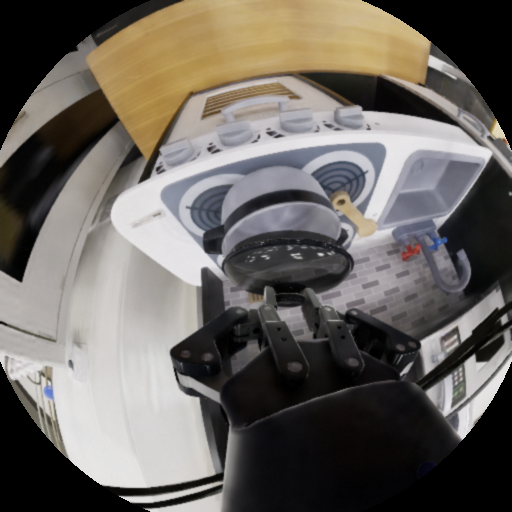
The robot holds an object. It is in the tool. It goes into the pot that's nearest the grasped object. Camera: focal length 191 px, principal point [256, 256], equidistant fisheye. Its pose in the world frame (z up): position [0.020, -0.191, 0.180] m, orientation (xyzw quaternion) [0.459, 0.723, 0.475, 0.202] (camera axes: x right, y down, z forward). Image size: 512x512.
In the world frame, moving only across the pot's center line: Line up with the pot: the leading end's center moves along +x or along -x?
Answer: +x
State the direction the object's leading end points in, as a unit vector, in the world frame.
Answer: [-0.13, 0.15, -0.98]
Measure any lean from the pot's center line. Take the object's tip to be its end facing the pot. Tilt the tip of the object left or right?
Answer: Left
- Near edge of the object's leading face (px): [279, 230]
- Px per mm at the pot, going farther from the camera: 0.5
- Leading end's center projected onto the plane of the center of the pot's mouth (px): [282, 243]
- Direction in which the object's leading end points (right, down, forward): [0.05, -0.90, 0.44]
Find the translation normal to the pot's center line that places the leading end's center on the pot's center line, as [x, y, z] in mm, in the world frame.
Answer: [4.7, 4.8, 0.0]
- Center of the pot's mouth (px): [283, 246]
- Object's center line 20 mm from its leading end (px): [288, 283]
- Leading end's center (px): [287, 262]
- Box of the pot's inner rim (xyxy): [225, 206, 338, 271]
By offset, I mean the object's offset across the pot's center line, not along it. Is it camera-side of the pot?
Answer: Yes.
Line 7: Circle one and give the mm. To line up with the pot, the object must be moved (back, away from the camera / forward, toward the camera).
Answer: Back, away from the camera, 6.7 mm
